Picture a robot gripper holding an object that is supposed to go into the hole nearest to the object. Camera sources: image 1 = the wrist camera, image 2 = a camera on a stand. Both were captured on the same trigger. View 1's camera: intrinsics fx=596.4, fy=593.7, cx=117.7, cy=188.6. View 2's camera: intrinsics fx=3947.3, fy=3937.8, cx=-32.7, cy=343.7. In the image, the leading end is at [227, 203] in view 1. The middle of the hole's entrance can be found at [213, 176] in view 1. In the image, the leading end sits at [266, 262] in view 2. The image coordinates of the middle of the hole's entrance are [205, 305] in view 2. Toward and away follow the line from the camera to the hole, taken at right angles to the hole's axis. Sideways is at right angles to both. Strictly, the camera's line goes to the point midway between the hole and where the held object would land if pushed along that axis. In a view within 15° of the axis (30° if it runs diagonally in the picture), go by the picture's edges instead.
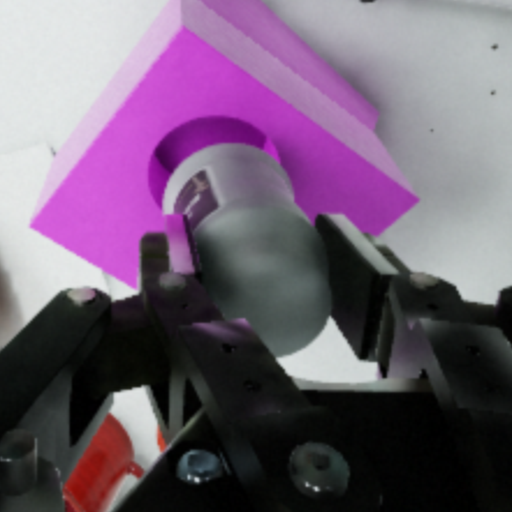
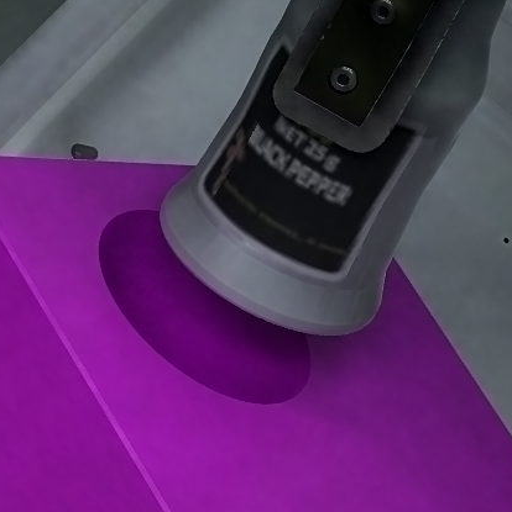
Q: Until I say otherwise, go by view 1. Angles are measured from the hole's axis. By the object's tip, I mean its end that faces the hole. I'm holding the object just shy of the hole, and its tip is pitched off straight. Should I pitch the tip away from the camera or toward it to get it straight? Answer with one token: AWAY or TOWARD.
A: TOWARD
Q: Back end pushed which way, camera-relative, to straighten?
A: Away from the camera.
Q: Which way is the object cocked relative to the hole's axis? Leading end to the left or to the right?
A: left
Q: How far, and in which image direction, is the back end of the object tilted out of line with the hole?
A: 5° to the right
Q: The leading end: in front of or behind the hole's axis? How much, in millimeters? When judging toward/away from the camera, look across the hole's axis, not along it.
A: behind, 4.3 mm
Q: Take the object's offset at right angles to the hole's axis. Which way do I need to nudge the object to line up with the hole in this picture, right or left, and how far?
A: Left, 3.4 mm
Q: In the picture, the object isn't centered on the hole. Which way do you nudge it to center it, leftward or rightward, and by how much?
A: Leftward, 3.4 mm
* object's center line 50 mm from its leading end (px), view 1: [256, 272]
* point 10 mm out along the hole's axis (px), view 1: [215, 190]
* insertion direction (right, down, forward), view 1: [0.08, -0.51, 0.86]
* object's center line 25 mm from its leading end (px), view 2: [326, 154]
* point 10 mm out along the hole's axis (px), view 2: [236, 270]
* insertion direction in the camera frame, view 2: [-0.53, 0.65, 0.55]
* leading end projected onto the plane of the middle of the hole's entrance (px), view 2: [227, 307]
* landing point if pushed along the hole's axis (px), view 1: [224, 185]
